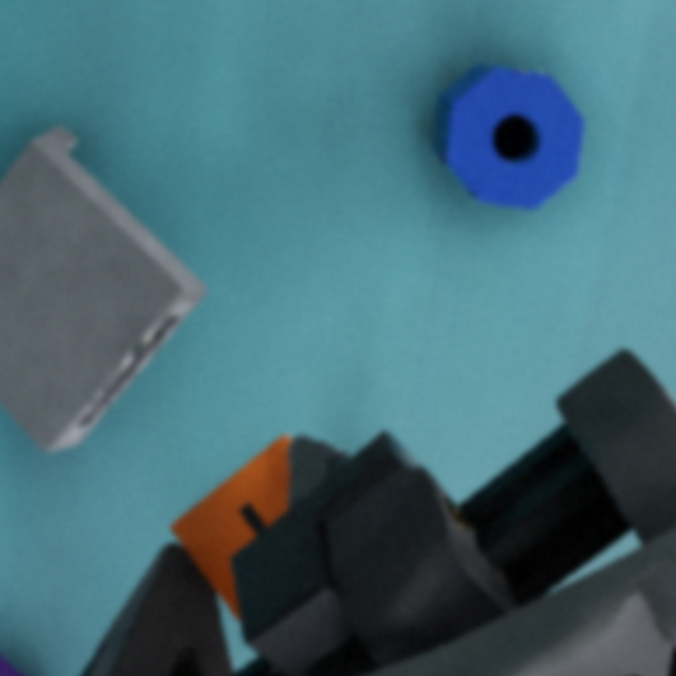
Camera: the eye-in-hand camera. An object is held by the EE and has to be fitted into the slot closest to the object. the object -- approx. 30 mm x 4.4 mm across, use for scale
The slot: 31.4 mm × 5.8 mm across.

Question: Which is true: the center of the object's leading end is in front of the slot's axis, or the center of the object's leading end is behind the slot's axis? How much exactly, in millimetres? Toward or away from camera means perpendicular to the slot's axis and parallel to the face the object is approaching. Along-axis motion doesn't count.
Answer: Can't tell exactly from this view: probably between 8.0 mm in front and 4.0 mm behind. A closer look or another angle would help.
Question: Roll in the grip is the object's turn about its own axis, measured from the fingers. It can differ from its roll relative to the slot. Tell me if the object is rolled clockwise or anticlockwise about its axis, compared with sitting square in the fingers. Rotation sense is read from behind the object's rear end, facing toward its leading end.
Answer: clockwise
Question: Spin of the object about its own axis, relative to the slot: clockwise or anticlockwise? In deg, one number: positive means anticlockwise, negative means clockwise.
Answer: -8
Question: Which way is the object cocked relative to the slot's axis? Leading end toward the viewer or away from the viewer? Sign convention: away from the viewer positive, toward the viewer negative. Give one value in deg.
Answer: 0
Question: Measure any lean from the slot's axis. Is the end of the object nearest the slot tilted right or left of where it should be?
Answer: right
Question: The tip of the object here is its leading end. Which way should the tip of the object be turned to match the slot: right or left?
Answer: Left
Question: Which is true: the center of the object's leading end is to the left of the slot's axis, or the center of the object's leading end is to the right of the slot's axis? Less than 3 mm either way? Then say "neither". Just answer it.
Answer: neither
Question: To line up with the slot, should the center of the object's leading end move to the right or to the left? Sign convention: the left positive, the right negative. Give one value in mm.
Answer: -0.6
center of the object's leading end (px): [227, 480]
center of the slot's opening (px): [127, 372]
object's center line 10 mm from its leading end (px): [257, 520]
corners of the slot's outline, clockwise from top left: [170, 315], [181, 315], [88, 424], [75, 427]
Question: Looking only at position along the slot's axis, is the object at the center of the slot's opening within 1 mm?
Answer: no
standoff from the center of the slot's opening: 30.3 mm
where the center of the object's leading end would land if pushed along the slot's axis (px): [125, 374]
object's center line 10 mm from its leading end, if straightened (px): [262, 516]
